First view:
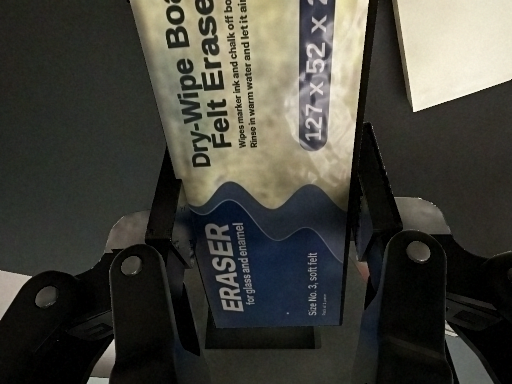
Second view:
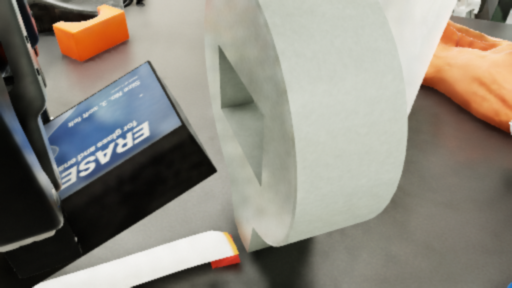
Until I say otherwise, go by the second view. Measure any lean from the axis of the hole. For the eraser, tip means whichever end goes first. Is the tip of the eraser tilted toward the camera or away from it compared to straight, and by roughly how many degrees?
Toward the camera, 9.2°

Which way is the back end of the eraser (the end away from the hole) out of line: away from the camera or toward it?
Away from the camera

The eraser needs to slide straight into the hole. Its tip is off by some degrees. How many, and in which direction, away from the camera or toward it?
9.2 degrees, toward the camera.

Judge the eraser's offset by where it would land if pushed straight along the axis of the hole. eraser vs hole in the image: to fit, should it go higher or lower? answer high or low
low

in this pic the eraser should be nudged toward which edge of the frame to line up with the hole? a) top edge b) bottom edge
b

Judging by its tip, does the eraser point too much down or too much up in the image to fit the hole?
up

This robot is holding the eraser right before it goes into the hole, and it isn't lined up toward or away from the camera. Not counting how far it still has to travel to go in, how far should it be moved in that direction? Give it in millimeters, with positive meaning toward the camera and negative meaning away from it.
+5.5 mm

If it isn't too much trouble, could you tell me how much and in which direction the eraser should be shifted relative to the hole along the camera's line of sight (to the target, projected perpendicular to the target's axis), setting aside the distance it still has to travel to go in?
5.5 mm toward the camera

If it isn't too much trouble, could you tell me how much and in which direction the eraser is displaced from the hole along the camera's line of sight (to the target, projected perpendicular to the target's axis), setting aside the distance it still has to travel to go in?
5.5 mm away from the camera
